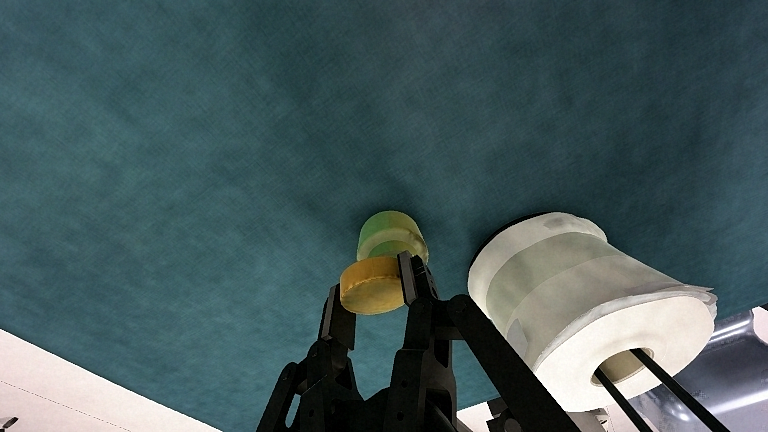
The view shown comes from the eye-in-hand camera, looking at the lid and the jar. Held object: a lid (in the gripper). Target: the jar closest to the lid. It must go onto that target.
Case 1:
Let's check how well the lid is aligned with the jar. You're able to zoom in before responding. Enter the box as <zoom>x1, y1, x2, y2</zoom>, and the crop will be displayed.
<zoom>310, 170, 470, 330</zoom>
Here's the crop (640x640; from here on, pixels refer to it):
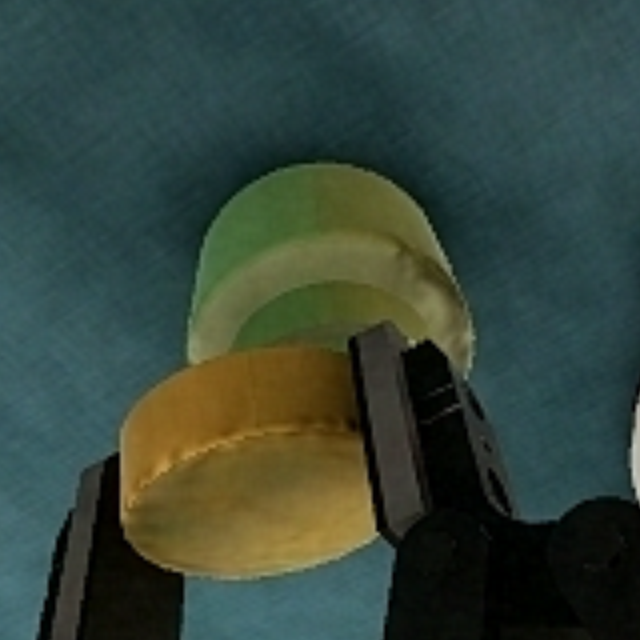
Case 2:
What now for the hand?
Swing the lid's back end 6 degrees left and 18 degrees to the near side, pivoting on its leading end. Move the lid 13.8 mm right and 8.3 mm to the far side. Then push it straight on.
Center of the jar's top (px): (338, 416)
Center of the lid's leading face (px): (261, 430)
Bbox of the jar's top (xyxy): [225, 322, 451, 500]
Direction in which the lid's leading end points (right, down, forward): [-0.16, -0.68, 0.71]
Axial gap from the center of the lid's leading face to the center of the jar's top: 11.4 mm
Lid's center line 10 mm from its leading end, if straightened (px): (262, 473)
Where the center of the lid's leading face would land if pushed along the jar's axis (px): (260, 386)
